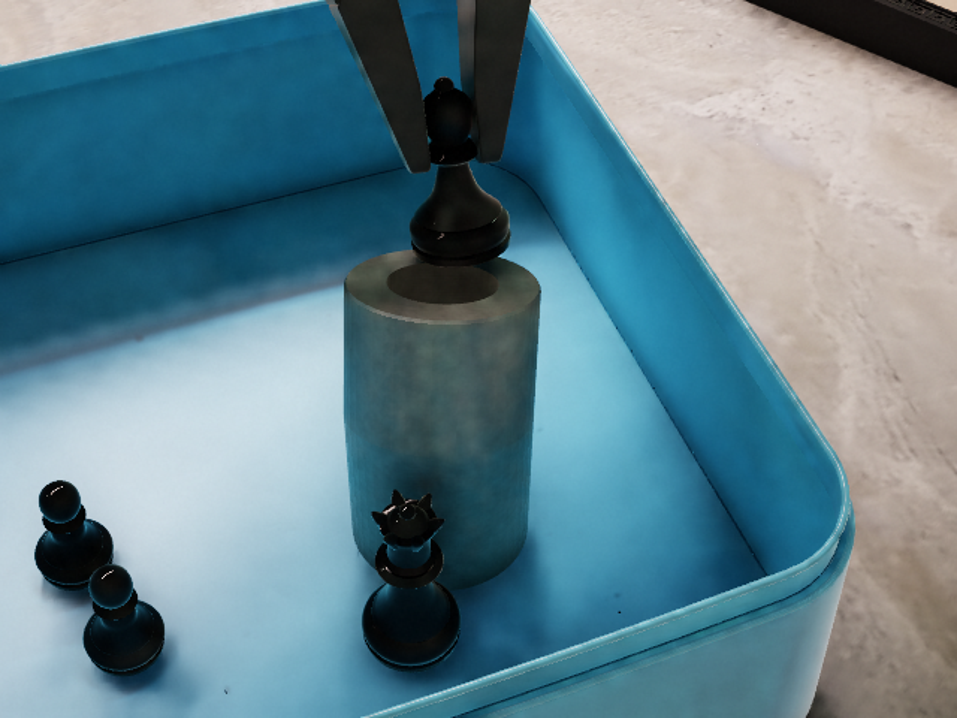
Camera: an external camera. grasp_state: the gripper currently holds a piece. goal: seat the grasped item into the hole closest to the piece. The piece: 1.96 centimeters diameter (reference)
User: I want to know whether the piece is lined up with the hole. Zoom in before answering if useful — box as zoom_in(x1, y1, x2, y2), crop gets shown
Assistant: zoom_in(280, 10, 630, 360)
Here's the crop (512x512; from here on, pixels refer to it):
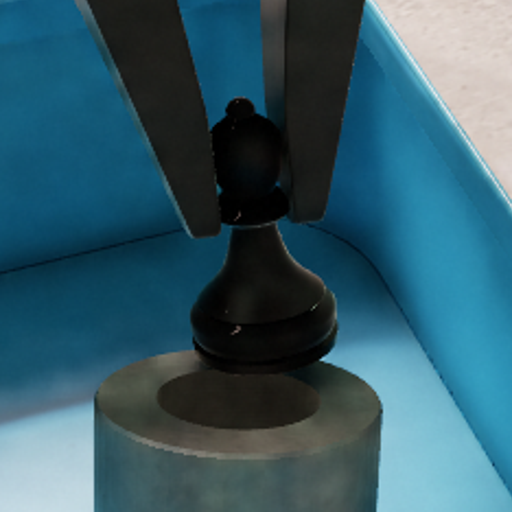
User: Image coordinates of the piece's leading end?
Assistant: (266, 344)
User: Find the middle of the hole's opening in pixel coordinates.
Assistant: (238, 398)
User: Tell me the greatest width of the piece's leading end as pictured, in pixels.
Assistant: 145
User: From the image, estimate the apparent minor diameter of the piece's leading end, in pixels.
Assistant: 64
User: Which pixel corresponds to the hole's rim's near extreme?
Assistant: (237, 429)
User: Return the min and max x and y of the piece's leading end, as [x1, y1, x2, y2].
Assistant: [194, 312, 338, 378]
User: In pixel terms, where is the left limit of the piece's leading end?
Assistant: (194, 350)
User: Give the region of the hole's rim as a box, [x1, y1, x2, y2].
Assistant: [156, 368, 321, 430]
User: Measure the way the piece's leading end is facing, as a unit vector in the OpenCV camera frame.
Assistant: [0.10, 0.86, 0.50]
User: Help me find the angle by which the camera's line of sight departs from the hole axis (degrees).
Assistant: 68
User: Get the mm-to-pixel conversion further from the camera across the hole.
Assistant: 2.9
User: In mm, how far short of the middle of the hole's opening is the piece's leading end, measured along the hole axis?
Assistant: 2.3 mm
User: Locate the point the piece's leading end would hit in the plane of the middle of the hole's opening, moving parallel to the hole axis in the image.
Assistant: (266, 360)
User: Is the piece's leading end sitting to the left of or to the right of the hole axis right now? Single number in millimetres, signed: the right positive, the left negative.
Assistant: 3.4
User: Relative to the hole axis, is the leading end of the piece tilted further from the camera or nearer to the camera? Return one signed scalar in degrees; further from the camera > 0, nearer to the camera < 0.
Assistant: 6
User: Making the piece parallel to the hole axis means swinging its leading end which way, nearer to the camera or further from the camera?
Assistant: Nearer
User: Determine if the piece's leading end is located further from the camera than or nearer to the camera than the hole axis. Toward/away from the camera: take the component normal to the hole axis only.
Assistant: Further
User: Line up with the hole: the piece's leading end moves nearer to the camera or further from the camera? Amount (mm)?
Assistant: 14.1 mm nearer
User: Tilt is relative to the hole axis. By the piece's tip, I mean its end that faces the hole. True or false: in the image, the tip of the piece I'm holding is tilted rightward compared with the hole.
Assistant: True
